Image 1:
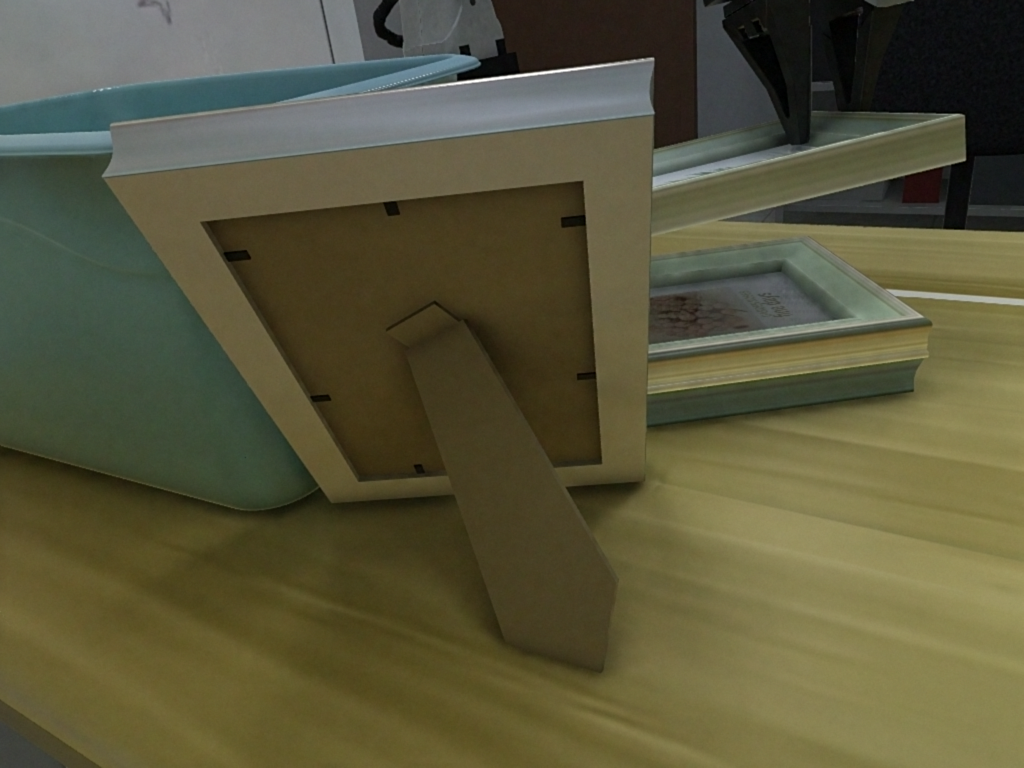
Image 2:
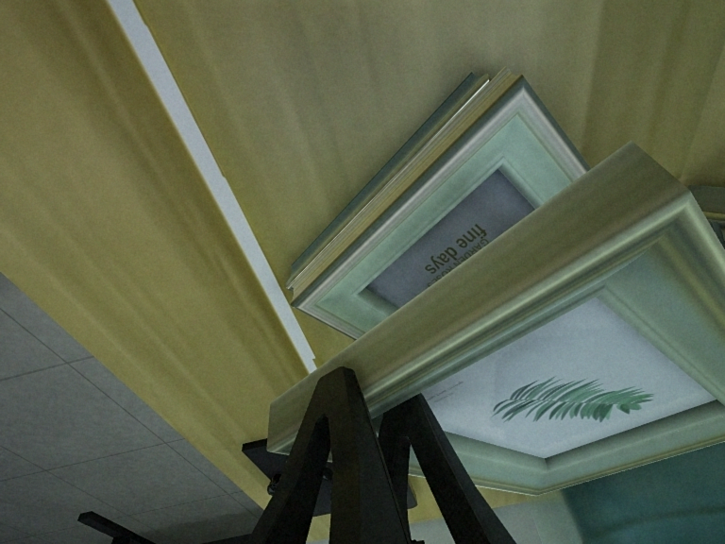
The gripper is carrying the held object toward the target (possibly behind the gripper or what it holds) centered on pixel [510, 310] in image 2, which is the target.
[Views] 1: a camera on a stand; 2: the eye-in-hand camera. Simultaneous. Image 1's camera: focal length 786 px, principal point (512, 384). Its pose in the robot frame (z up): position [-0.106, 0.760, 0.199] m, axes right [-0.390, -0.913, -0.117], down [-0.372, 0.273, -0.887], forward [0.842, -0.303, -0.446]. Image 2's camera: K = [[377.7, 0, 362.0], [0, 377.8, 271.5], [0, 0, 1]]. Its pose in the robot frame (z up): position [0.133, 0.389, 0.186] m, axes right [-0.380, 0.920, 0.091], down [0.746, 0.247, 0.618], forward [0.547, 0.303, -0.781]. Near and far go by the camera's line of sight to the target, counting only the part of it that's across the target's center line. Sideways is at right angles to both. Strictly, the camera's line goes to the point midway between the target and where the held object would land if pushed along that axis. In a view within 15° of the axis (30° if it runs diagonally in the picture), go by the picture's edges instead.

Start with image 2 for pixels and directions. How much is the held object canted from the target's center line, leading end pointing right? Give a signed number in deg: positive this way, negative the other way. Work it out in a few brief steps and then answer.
Leading end at (548, 386)
10 mm back along its center line: (559, 408)
If it were straight, that would be at (560, 407)
The difference has a component of 2.0 px left
At about 2.5 px/mm, that's 2.0 / 2.5 = 0.8 mm
Its back end leans asin(0.8 / 10) = 5° that way, so its leading end points right
Answer: 5

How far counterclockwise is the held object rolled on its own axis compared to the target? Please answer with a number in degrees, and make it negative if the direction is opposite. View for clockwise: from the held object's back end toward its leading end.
2

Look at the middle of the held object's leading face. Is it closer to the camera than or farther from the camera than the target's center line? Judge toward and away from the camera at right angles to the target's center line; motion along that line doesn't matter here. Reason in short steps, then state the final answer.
Image 2: leading end at (548, 386), target at (510, 310)
Image 1: leading end at (694, 195), target at (684, 292)
Let g be the gap along the axis, d the offset away from image 2's camera, and s the offset to the right in image 2
s ≈ -1.6 mm
In image 2 it looks 36.4 mm out along the axis: 0.77 g + 0.63 d = 36.4
In image 1 it looks 5.9 mm across the axis (right is positive): -1.0 d - 0.02 s = 5.9
Solving: g = 52.1 mm, d = -5.9 mm
Answer: closer

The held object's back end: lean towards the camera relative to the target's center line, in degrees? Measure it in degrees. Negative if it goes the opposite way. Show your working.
Leading end at (548, 386)
10 mm back along its center line: (559, 408)
If it were straight, that would be at (560, 407)
The difference has a component of 1.5 px farther from the camera
At about 1.17 px/mm, that's 1.5 / 1.17 = 1.3 mm
Its back end leans asin(1.3 / 10) = 7° that way, so its leading end points closer to the camera
Answer: -7
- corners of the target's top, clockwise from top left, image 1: (503, 274), (808, 234), (930, 317), (517, 371)
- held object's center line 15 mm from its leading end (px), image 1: (690, 166)
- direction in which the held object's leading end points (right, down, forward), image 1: [0.22, 0.91, 0.34]
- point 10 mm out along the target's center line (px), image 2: (517, 323)
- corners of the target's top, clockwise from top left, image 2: (292, 308), (526, 81), (696, 312), (502, 420)
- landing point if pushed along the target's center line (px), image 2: (503, 305)
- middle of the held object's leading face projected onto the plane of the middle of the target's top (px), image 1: (695, 291)
